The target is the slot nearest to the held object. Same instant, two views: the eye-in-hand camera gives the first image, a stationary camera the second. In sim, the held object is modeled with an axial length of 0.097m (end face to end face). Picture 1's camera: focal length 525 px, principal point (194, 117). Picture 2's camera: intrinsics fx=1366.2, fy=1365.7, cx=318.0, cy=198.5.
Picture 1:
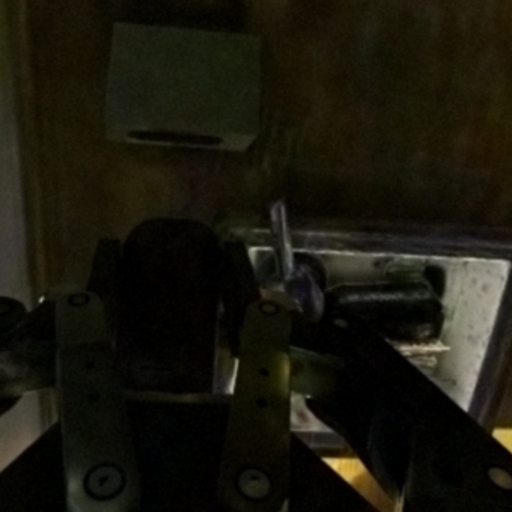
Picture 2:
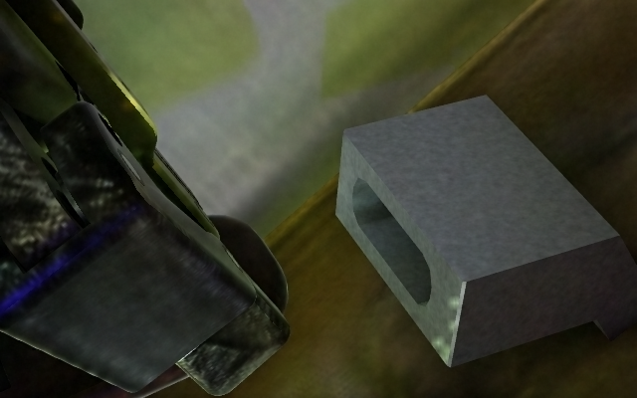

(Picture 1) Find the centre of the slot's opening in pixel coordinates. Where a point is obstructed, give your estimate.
(174, 138)
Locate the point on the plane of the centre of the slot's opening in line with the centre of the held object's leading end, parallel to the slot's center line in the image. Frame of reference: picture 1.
(180, 134)
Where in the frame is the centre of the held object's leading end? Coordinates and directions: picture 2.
(272, 257)
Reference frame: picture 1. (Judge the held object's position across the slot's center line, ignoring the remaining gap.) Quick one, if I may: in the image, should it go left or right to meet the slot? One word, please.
left
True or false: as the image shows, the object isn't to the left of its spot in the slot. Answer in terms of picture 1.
True
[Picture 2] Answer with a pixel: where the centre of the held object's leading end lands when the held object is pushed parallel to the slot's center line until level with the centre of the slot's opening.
(396, 223)
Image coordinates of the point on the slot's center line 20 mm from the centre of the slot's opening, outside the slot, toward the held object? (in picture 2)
(313, 262)
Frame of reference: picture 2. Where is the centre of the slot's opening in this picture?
(390, 240)
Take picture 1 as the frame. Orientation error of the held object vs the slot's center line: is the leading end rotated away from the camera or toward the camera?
toward
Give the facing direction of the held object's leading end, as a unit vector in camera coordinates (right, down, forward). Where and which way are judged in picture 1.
[0.07, -0.99, 0.09]
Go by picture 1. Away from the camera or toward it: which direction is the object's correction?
Away from the camera.
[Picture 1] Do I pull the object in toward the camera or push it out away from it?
Push it out away from the camera, 6.6 mm.
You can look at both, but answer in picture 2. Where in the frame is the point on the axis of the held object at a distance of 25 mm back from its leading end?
(169, 303)
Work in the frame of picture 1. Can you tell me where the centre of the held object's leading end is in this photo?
(174, 217)
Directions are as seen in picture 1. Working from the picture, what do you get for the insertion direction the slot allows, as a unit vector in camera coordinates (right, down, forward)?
[0.05, -0.96, 0.29]
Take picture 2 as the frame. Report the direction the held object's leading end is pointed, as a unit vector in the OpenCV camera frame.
[0.89, -0.39, 0.24]
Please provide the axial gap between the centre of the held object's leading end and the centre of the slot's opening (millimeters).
31.2 mm
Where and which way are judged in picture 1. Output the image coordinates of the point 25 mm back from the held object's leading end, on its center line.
(169, 288)
